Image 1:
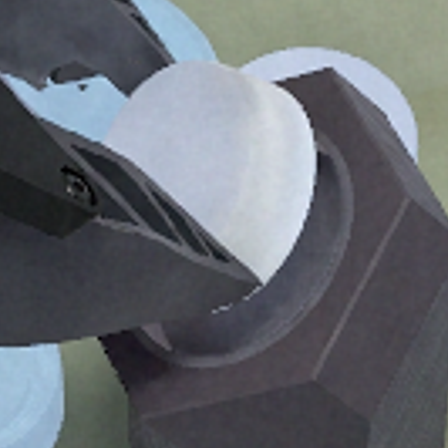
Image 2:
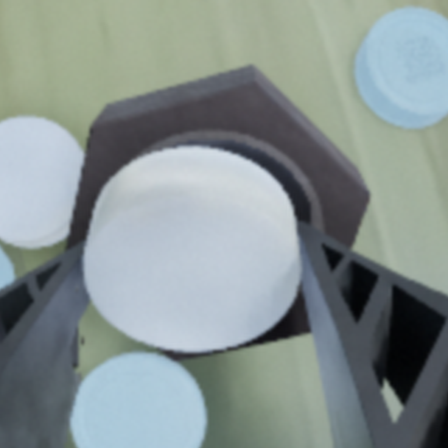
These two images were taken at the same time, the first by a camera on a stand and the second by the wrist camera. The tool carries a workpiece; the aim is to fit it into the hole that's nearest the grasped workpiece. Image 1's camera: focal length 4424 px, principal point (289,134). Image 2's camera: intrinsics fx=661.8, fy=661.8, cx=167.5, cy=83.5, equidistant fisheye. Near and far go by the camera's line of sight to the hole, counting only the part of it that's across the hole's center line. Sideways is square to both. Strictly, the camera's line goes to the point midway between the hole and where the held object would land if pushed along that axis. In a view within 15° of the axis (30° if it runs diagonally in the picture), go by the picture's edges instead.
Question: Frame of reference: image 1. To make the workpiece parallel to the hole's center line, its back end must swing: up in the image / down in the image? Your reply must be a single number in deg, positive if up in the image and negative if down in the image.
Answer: 13
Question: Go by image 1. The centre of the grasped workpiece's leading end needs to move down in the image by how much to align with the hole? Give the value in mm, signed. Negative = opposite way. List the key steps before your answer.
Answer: Leading end at (232,197), hole at (234,239)
Gap along the axis ≈ 5.0 mm
Pushed straight in, it lands at (252,213)
Its miss has a component of 32.3 px up in the image
Scale that way ≈ 7.36 px/mm
Offset = 32.3 / 7.36 = 4.4 mm
Answer: 4.4
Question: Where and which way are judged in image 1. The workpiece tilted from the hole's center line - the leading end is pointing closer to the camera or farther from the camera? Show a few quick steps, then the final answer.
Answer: Leading end at (232,197)
10 mm back along its center line: (178,176)
If it were straight, that would be at (191,165)
The difference has a component of 5.3 px farther from the camera
At about 5.38 px/mm, that's 5.3 / 5.38 = 1.0 mm
Its back end leans asin(1.0 / 10) = 6° that way, so its leading end points closer to the camera
Answer: Closer
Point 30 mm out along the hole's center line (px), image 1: (110,143)
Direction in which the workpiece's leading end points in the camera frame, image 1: [0.71, 0.29, 0.64]
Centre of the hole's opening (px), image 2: (211,237)
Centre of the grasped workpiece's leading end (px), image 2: (193,231)
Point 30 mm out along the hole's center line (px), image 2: (202,337)
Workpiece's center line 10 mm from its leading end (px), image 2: (191,273)
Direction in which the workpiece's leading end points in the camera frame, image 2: [0.06, -0.45, 0.89]
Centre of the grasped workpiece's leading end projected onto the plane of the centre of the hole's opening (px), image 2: (195,218)
